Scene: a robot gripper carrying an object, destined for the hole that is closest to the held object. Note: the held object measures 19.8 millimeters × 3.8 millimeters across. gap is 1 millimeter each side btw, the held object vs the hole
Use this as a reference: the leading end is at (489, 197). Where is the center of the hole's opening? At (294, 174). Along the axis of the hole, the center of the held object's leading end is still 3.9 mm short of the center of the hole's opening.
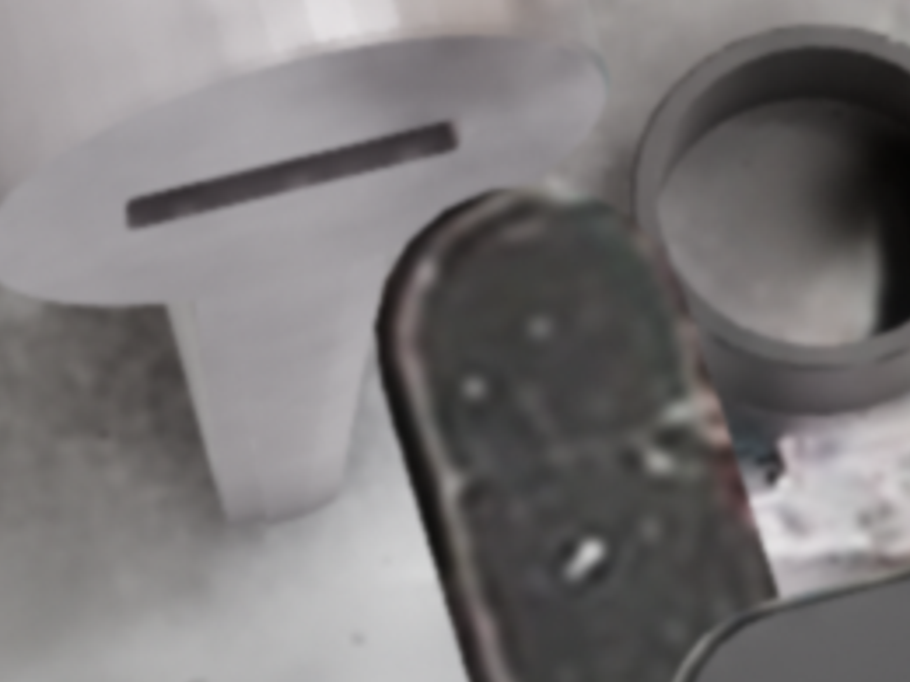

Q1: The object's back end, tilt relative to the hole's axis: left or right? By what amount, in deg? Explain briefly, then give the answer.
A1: Leading end at (489, 197)
20 mm back along its center line: (577, 486)
If it were straight, that would be at (575, 489)
The difference has a component of 2.3 px right
At about 16.04 px/mm, that's 2.3 / 16.04 = 0.1 mm
Its back end leans asin(0.1 / 20) = 0° that way
Answer: 0°
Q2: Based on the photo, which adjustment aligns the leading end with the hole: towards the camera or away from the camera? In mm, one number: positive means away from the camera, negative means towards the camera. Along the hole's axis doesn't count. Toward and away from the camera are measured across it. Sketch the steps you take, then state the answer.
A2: Leading end at (489, 197), hole at (294, 174)
Gap along the axis ≈ 3.9 mm
Pushed straight in, it lands at (473, 142)
Its miss has a component of 18.3 px away from the camera
Scale that way ≈ 5.18 px/mm
Offset = 18.3 / 5.18 = 3.5 mm
Answer: -3.5
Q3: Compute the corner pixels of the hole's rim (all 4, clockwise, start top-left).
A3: (125, 200), (462, 117), (459, 149), (126, 231)
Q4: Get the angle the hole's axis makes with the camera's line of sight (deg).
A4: 71
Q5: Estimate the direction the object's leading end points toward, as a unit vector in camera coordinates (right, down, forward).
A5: [-0.25, -0.88, 0.40]
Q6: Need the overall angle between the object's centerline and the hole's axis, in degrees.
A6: 2
